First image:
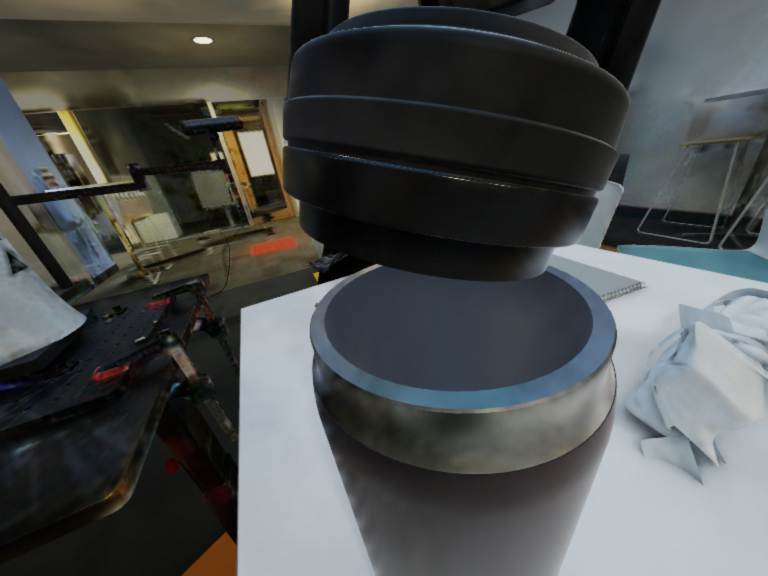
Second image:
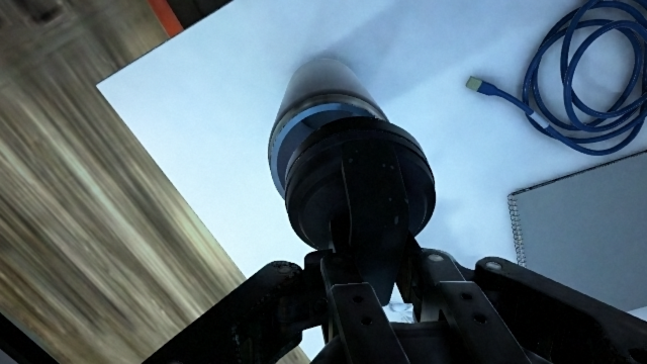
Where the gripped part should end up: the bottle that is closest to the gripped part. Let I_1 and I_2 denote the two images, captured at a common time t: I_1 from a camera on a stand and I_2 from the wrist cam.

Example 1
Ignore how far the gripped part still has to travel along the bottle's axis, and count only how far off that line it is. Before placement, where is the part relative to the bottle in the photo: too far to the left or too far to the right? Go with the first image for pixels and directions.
It's too far to the left.
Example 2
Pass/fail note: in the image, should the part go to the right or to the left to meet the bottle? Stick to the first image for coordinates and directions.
To the right
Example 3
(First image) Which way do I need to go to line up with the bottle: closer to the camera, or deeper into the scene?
Closer to the camera.
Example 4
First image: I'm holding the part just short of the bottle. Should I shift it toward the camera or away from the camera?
I should shift it toward the camera.
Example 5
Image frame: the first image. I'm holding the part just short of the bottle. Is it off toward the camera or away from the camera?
It's off away from the camera.
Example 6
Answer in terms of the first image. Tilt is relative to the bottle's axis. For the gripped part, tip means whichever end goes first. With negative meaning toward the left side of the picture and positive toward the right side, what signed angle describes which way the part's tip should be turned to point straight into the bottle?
+16°
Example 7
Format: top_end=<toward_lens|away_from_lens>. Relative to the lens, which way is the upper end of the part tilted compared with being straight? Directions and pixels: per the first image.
top_end=away_from_lens
